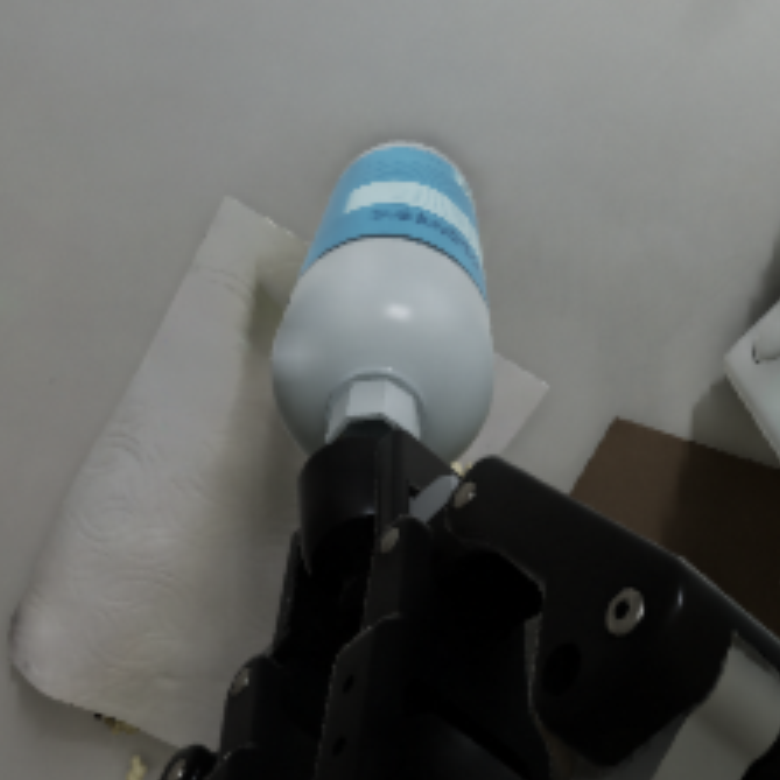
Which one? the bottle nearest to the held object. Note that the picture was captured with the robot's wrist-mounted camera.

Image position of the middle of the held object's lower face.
[355, 481]

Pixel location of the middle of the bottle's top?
[371, 454]

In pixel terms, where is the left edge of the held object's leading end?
[295, 482]

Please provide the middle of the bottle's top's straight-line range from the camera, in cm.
22.2 cm

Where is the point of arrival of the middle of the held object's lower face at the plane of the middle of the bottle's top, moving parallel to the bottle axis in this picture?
[358, 459]

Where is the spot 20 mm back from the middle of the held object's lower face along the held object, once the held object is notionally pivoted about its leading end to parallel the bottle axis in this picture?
[346, 540]

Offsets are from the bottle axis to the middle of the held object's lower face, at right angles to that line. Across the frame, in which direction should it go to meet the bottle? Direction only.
right

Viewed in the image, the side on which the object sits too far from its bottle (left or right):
Left

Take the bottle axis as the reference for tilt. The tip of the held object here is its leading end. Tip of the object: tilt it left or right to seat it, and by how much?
Right by 14°

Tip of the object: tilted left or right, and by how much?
Left by 14°

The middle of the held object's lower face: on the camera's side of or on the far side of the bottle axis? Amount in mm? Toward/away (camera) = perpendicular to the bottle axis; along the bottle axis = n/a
Far side, 2.0 mm

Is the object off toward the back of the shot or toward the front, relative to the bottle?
Toward the back
